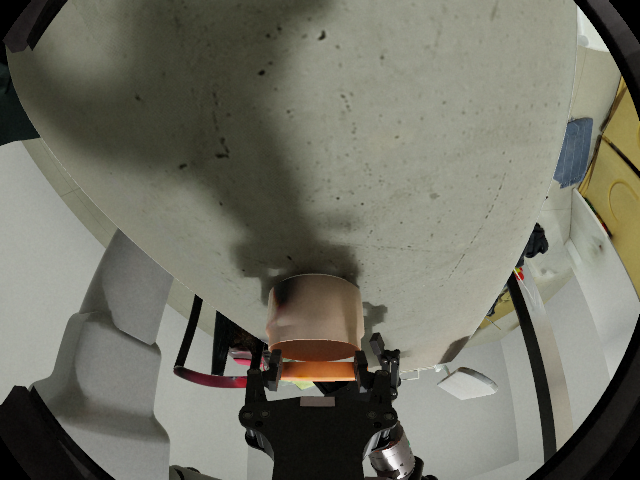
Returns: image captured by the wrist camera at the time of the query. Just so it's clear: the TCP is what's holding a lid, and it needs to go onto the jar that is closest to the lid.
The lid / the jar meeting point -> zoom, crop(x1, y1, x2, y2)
crop(170, 280, 360, 470)
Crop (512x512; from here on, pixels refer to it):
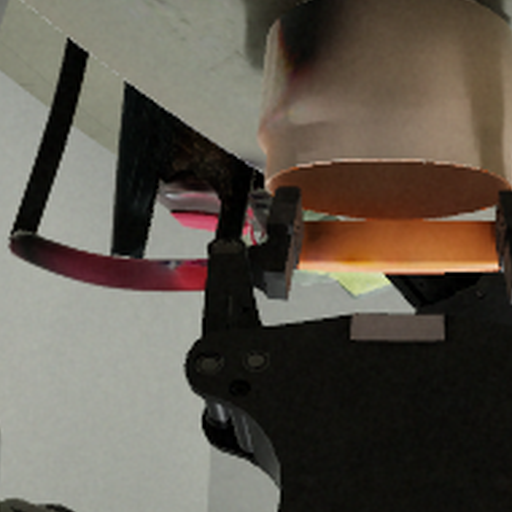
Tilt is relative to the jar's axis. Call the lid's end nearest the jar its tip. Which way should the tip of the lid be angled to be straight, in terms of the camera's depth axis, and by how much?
Away from the camera, 7°
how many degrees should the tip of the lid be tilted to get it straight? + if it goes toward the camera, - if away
-7°
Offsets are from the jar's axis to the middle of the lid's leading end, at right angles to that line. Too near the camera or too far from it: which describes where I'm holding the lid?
Too far from it.
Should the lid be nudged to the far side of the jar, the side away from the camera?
No
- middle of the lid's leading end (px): [401, 231]
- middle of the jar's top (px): [389, 194]
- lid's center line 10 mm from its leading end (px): [401, 259]
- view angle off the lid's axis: 86°
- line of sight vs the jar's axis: 76°
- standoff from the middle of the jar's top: 10.2 mm
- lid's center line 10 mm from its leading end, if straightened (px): [401, 259]
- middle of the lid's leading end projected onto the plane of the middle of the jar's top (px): [401, 203]
